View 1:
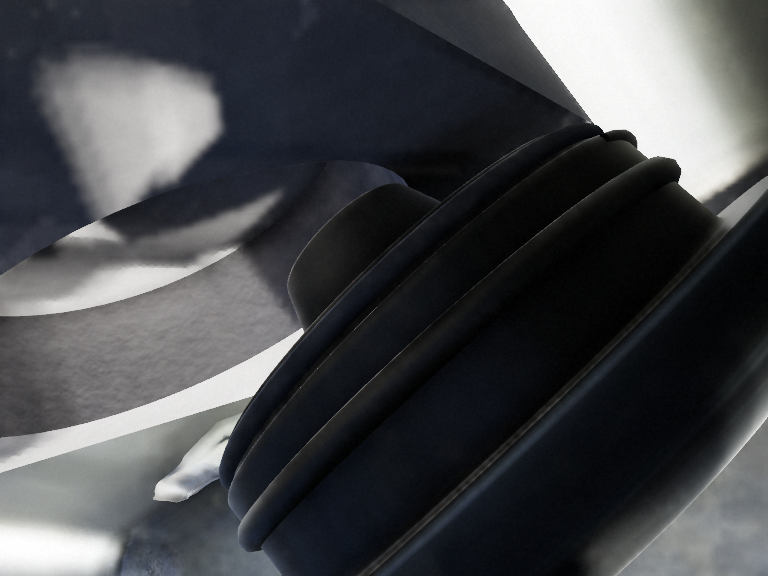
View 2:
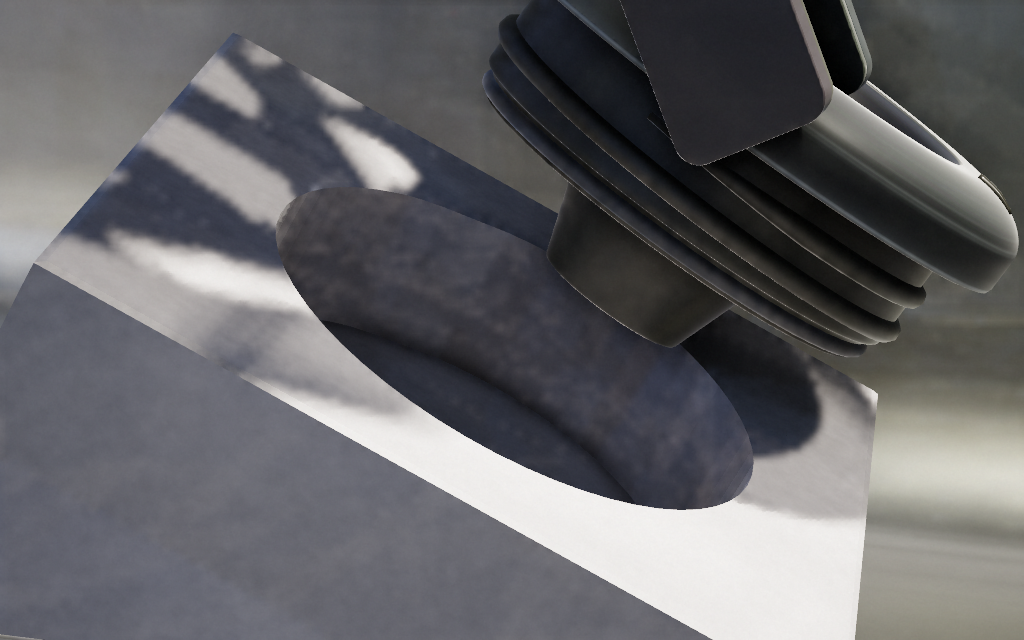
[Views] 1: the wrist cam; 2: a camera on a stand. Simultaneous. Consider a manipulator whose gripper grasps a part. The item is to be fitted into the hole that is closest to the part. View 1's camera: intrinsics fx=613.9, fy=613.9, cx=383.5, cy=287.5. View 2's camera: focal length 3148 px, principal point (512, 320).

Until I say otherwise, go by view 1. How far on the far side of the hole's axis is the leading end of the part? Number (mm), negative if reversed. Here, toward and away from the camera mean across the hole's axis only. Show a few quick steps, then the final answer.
View 1: leading end at (348, 241), hole at (202, 314)
View 2: leading end at (609, 300), hole at (518, 340)
Let g be the gap along the axis, d the offset away from view 1's camera, and s the offset to the right in view 1
s ≈ 25.4 mm
In view 1 it looks -0.8 mm out along the axis: 0.94 g + 0.34 d - 0.04 s = -0.8
In view 2 it looks 8.9 mm across the axis (right is positive): 0.81 d + 0.59 s = 8.9
Solving: g = 2.9 mm, d = -7.5 mm
Answer: -7.5
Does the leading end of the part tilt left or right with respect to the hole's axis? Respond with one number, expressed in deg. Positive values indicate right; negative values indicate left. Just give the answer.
-12
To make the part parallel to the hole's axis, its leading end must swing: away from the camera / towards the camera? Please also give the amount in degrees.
Towards, 2°
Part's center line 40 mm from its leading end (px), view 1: (537, 440)
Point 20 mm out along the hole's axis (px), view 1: (256, 425)
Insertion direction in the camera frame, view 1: [-0.49, -0.84, 0.25]
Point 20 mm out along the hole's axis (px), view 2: (584, 228)
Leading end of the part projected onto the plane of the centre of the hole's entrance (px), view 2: (599, 317)
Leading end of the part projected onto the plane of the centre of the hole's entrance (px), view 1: (338, 225)
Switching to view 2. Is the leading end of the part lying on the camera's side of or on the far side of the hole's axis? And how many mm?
Far side, 25.1 mm
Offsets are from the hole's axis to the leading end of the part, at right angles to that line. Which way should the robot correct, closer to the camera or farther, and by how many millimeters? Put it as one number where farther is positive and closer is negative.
-25.1 mm
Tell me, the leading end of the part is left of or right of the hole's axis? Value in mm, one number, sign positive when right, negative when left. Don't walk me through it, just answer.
8.6
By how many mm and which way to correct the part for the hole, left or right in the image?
8.6 mm left
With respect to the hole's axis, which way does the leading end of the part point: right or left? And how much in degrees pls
Left, 6°
